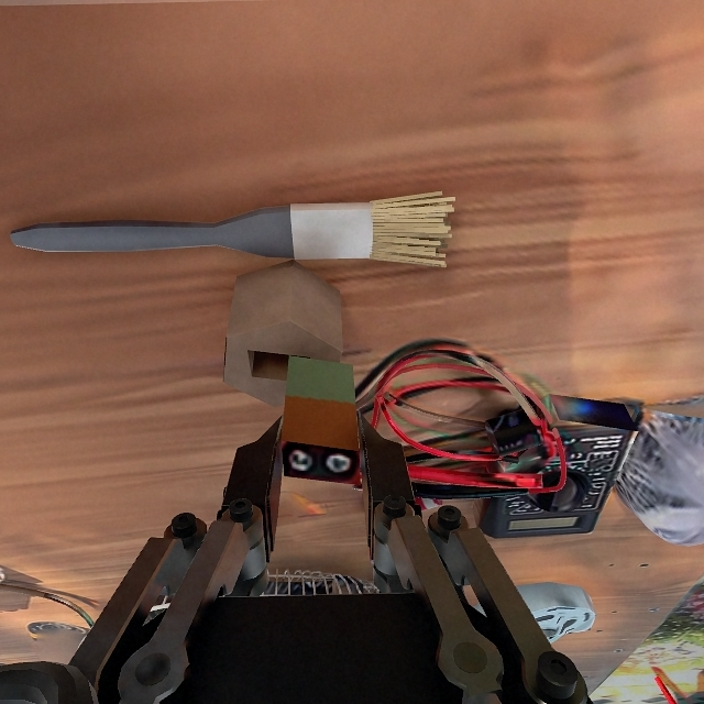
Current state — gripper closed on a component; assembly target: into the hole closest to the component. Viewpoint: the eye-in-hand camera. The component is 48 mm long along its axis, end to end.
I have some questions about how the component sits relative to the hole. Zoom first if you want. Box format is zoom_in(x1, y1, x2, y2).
zoom_in(220, 280, 500, 560)
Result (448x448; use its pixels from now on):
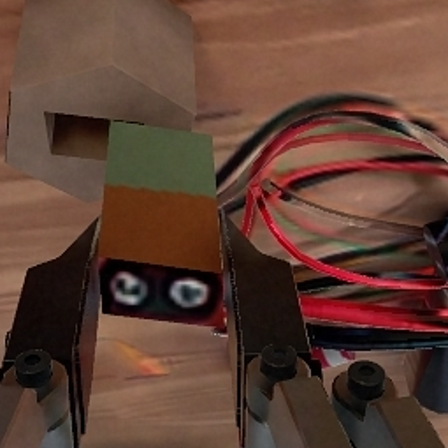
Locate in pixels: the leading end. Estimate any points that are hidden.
[164, 153]
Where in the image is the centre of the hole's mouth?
[98, 139]
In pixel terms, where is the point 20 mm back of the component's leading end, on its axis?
[163, 206]
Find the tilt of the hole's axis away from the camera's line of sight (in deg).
47
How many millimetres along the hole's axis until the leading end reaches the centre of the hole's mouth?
13 mm
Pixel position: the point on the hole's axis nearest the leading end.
[95, 176]
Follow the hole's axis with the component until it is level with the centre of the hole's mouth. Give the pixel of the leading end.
[163, 117]
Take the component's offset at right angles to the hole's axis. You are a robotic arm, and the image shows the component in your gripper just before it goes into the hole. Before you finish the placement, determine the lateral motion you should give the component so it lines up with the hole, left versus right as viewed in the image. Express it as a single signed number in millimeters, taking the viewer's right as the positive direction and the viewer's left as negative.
-17 mm
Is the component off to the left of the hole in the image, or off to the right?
It's off to the right.
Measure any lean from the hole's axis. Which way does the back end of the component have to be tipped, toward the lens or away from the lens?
Away from the lens
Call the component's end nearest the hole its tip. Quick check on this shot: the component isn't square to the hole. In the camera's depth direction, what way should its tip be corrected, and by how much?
Toward the camera, 11°
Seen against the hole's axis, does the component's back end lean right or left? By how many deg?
1° left
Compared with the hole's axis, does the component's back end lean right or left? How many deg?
1° left
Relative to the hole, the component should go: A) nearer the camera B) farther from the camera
B
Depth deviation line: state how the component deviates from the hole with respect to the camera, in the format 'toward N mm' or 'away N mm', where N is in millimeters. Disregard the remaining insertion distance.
toward 9 mm
